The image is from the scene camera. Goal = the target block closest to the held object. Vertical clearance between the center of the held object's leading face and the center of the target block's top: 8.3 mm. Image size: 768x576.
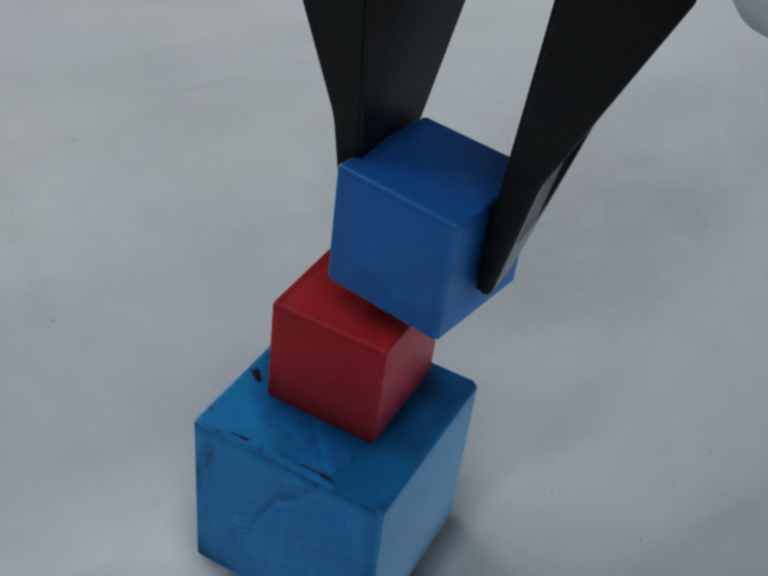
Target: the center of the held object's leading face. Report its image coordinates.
x=421, y=279

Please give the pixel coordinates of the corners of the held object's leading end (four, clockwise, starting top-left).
x=326, y=278, x=408, y=224, x=514, y=280, x=436, y=343

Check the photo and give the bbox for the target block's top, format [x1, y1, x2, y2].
[270, 235, 448, 353]

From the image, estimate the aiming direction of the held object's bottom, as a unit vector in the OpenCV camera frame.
[-0.10, 0.78, 0.62]

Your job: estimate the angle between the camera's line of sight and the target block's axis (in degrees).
51 deg

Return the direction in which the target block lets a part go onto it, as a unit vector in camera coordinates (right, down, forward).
[-0.10, 0.78, 0.62]

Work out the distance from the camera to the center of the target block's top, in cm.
24.0 cm

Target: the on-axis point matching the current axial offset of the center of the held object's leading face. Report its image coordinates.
x=365, y=261

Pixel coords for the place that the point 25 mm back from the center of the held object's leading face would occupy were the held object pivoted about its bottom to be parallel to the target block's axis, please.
x=436, y=182

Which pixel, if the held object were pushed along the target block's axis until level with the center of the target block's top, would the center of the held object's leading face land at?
x=416, y=309

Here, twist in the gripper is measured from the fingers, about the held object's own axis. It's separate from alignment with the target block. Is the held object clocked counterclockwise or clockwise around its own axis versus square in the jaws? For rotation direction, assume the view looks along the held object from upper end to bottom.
Clockwise

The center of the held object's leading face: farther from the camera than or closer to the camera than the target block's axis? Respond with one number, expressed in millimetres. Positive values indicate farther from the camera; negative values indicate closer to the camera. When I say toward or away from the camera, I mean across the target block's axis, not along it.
-3.9

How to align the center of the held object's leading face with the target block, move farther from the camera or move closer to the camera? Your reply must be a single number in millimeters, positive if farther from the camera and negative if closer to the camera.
3.9

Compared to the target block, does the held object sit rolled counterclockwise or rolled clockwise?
Clockwise

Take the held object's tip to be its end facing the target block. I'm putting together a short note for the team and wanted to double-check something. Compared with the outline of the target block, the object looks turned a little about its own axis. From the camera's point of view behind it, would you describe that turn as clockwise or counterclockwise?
Clockwise

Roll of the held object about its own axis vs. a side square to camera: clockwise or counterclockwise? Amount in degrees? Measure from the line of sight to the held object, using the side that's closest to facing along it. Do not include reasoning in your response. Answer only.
Clockwise, 31 deg
